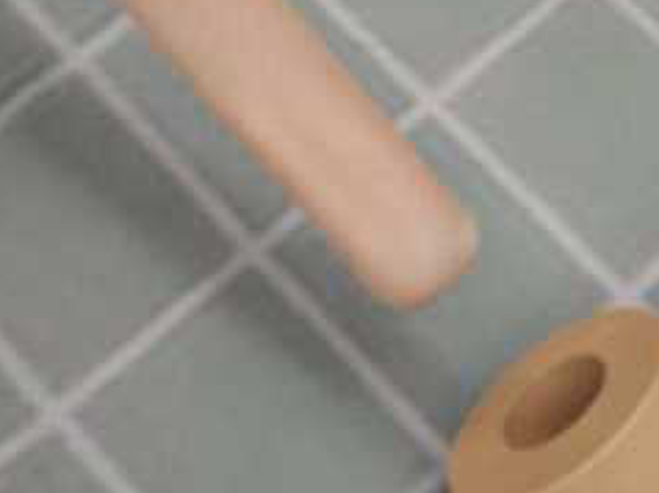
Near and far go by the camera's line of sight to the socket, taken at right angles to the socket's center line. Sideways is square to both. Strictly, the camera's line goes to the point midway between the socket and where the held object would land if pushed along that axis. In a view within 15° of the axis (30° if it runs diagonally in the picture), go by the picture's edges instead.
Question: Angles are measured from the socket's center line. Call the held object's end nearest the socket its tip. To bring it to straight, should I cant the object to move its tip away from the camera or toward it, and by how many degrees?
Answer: Tip away from the camera, 6°
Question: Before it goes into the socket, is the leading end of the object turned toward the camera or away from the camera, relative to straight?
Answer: toward
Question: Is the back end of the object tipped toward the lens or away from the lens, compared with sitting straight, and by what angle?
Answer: Away from the lens, 6°
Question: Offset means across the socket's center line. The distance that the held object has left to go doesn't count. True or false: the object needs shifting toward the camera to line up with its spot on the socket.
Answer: True
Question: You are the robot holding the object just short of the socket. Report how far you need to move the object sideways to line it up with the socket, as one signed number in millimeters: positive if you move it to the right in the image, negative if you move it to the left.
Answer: +0.7 mm
